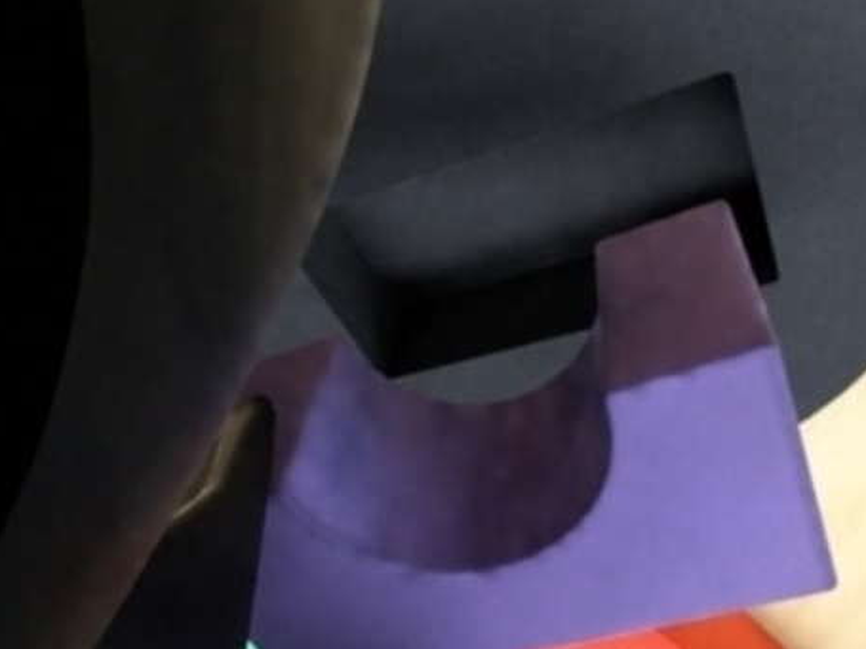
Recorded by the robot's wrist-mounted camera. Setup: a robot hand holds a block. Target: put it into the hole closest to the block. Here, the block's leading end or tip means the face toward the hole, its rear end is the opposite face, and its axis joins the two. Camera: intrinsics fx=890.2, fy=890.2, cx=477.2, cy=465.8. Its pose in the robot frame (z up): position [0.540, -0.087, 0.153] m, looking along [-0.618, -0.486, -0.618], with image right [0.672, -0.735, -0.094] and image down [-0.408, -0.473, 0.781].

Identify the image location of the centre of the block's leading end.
(508, 389)
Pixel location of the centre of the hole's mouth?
(525, 254)
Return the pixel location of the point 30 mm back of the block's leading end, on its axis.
(495, 519)
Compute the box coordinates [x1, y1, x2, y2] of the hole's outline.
[272, 68, 780, 381]
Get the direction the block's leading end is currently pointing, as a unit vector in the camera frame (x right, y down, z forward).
[0.08, -0.62, 0.78]
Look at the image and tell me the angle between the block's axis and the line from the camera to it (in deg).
33.4°
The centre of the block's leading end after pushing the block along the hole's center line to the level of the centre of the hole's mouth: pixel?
(522, 254)
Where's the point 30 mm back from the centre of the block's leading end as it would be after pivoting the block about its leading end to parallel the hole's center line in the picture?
(491, 554)
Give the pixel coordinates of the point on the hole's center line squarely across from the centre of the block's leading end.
(512, 388)
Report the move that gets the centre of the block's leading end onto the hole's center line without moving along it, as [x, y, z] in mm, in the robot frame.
[0.4, -0.4, 0.0]
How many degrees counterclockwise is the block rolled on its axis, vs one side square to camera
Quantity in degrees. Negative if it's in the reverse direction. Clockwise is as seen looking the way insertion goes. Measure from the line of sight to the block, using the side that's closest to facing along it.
+26.5
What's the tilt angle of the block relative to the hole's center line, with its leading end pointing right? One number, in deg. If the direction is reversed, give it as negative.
0.0
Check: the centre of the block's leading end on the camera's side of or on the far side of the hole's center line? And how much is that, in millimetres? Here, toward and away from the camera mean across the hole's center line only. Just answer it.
0 mm
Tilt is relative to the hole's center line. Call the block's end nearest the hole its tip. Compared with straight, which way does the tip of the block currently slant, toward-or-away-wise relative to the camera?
Away from the camera
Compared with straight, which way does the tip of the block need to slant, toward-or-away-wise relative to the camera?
Toward the camera
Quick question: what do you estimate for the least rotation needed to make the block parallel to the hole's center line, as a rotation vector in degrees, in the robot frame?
[9, -10, 0]
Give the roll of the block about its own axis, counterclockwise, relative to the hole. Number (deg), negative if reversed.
+0.1
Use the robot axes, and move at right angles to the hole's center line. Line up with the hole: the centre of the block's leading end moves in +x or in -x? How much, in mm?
0 mm
